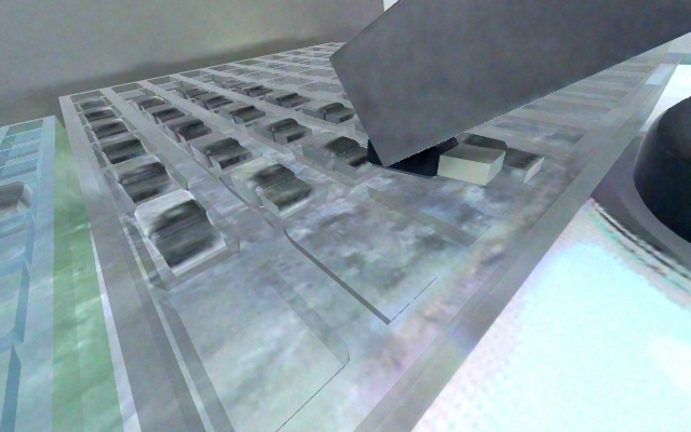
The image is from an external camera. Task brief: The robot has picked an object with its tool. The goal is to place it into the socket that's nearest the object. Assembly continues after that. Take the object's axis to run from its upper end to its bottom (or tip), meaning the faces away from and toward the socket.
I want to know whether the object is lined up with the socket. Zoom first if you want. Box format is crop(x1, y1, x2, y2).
crop(270, 100, 580, 410)
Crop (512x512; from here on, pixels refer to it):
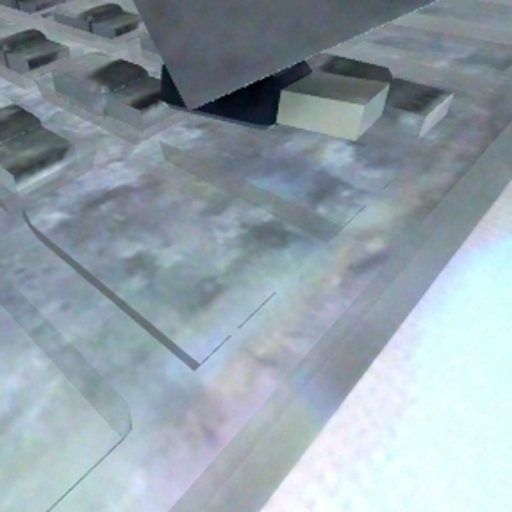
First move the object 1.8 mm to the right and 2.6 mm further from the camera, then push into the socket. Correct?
Not yet. Tilt the object's upper end 10° nearer to the camera, pivoting on its bottom. Roll it 9° clockwise, as seen from its upper end. Then make that move, and guide it straight in.
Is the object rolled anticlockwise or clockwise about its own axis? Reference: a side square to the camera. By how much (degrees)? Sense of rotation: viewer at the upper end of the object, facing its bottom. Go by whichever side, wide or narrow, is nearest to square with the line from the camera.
clockwise, 22°
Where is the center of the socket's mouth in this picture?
[270, 147]
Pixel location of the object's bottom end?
[262, 114]
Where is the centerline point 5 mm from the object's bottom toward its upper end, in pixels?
[267, 80]
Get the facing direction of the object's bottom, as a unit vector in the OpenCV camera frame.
[0.00, 0.88, 0.48]
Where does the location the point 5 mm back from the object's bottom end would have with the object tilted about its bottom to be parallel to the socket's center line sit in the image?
[265, 82]
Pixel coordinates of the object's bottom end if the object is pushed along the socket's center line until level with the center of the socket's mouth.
[258, 155]
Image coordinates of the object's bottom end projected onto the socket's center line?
[275, 106]
